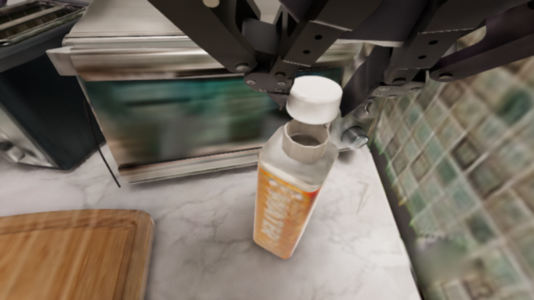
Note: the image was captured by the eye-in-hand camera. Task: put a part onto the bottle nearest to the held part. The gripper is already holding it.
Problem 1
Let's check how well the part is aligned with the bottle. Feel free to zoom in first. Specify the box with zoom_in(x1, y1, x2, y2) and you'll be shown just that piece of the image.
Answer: zoom_in(250, 50, 360, 160)
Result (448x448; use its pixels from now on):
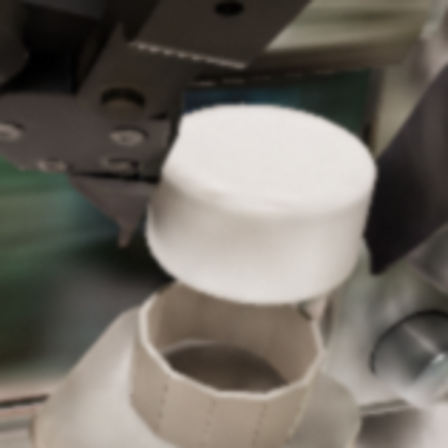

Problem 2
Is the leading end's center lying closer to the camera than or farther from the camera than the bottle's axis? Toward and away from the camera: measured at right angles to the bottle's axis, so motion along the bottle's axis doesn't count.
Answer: farther
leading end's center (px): (249, 245)
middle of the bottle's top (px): (231, 333)
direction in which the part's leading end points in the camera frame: [-0.03, 0.74, 0.68]
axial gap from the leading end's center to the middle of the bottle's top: 8.7 mm
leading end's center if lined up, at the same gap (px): (240, 298)
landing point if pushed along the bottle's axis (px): (240, 279)
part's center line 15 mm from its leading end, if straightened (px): (266, 181)
